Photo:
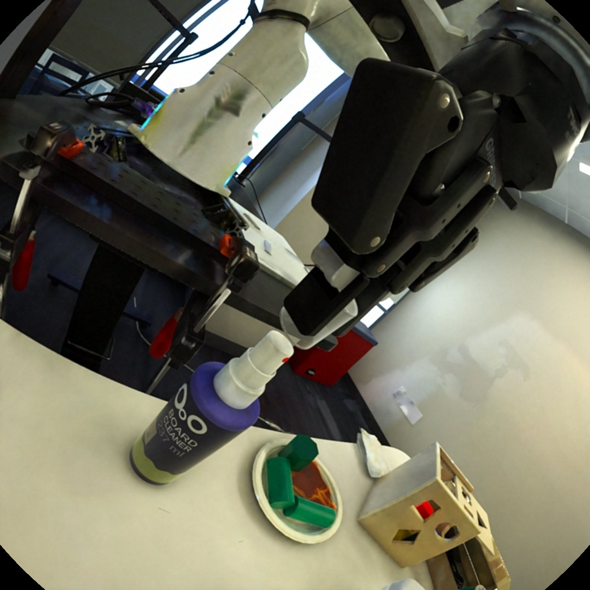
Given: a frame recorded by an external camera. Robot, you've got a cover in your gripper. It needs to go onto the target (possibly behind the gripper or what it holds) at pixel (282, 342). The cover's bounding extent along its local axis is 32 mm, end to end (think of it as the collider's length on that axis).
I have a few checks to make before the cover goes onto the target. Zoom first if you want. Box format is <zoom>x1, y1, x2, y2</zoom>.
<zoom>230, 280, 330, 380</zoom>
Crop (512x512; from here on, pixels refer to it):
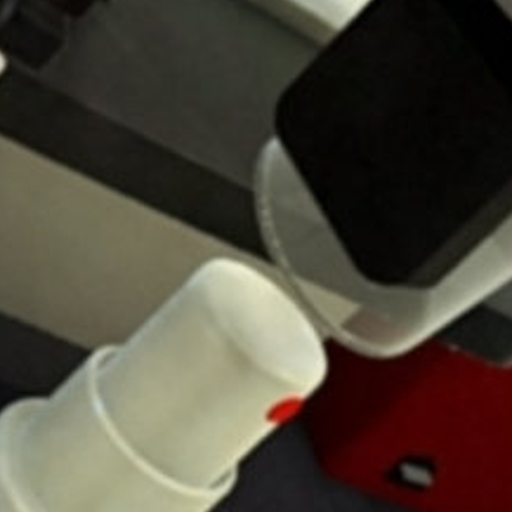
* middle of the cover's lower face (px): (345, 240)
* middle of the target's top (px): (267, 318)
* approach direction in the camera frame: [-0.67, 0.70, 0.26]
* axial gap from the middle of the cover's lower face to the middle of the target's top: 13.1 mm
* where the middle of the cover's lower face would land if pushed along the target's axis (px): (261, 321)

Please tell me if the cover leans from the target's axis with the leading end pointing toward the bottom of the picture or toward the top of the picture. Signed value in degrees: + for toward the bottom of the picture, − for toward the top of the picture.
-12

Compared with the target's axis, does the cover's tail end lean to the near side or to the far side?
near side

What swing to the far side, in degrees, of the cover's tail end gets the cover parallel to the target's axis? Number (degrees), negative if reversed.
+14
